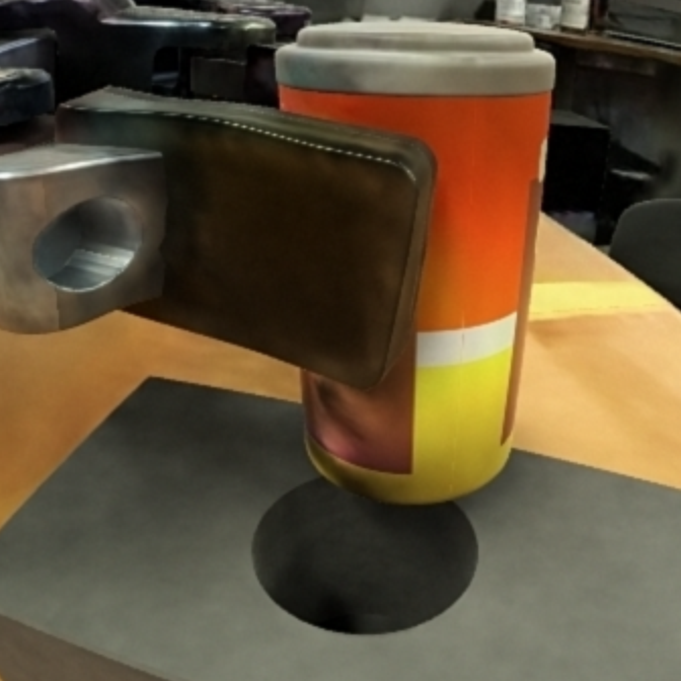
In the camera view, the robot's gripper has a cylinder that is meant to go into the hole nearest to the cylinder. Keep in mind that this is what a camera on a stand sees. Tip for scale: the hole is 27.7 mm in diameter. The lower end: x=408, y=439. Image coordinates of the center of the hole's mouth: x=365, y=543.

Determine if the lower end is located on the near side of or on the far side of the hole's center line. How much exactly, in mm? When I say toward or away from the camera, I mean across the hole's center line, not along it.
Far side, 13.9 mm
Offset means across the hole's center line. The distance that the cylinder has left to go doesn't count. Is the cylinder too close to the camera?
No.
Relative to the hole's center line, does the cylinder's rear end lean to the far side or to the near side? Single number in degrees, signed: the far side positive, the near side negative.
0
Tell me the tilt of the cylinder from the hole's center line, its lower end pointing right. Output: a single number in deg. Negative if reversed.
1
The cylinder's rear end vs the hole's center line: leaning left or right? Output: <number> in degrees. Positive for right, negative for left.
-1
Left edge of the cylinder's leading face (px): x=305, y=437
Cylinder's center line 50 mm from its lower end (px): x=415, y=34
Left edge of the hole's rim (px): x=251, y=538
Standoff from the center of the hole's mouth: 5.5 mm
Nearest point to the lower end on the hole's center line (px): x=365, y=509
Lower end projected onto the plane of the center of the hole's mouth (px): x=406, y=471
